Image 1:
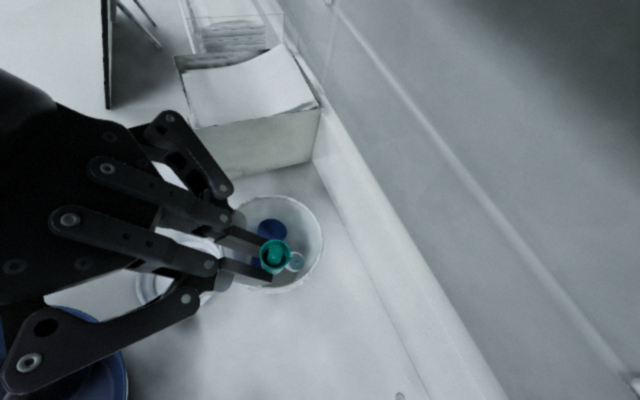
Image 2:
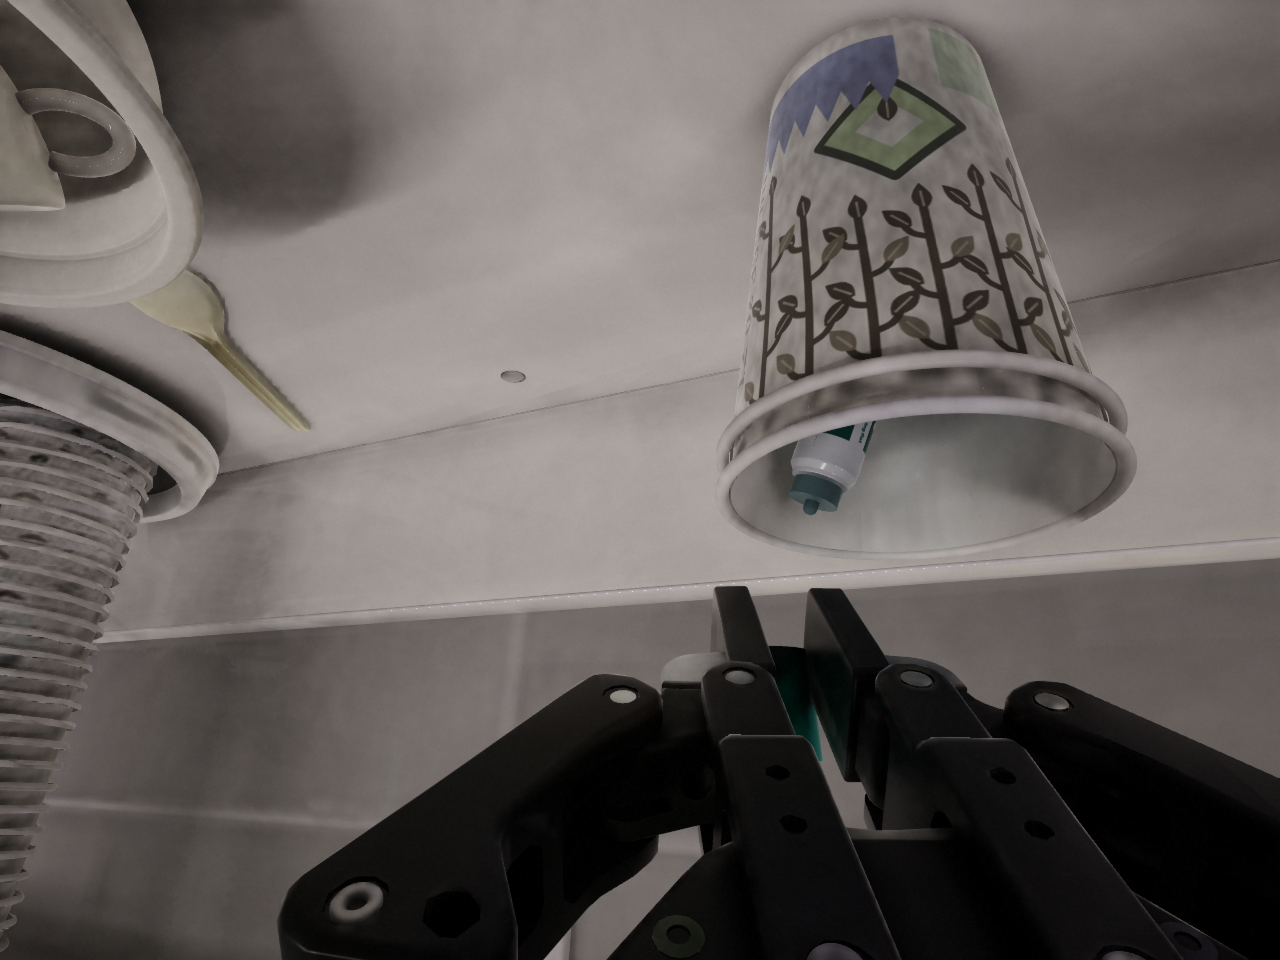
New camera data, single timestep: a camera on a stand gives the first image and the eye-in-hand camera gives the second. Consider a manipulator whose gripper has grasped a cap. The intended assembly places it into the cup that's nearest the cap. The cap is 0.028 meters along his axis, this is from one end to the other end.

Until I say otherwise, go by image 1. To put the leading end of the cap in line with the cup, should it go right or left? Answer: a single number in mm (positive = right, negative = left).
0.7
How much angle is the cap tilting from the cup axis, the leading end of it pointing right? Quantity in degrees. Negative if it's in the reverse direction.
-5
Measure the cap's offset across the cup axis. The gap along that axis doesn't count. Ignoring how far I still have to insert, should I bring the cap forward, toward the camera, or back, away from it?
I should bring it back.
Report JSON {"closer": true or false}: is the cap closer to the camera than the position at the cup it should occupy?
{"closer": true}
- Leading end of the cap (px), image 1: [272, 263]
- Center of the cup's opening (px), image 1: [273, 238]
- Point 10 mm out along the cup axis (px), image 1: [273, 234]
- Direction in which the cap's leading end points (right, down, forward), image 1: [-0.24, 0.49, 0.84]
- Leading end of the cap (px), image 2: [773, 650]
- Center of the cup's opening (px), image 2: [909, 501]
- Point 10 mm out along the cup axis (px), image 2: [913, 542]
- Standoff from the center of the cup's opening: 35.1 mm
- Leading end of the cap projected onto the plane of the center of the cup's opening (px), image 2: [771, 501]
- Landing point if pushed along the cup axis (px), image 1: [273, 274]
